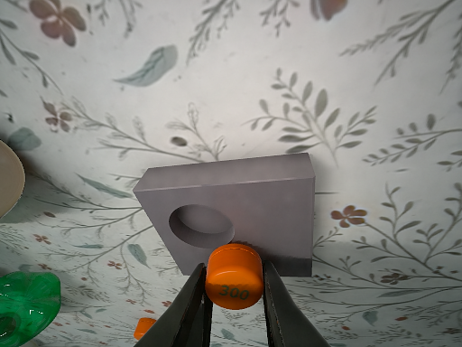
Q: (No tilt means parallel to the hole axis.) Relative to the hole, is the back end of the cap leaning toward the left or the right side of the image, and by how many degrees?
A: Toward the right side, 3 degrees
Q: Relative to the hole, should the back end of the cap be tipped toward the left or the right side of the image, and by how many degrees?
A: Toward the left side, 3 degrees
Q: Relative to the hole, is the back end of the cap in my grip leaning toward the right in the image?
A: Yes
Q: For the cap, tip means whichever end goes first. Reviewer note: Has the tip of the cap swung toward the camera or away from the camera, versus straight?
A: The tip has swung 14° away from the camera.
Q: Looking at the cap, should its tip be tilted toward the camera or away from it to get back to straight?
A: toward
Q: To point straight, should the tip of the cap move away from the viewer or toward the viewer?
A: toward
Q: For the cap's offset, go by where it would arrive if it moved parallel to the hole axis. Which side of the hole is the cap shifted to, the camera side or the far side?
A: The far side, 17.7 mm.
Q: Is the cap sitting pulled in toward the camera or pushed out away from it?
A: Pushed out away from the camera, 17.7 mm.
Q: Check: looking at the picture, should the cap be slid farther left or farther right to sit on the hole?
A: Farther left
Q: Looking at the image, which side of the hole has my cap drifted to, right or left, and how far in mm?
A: Right, 22.0 mm
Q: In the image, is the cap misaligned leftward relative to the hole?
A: No
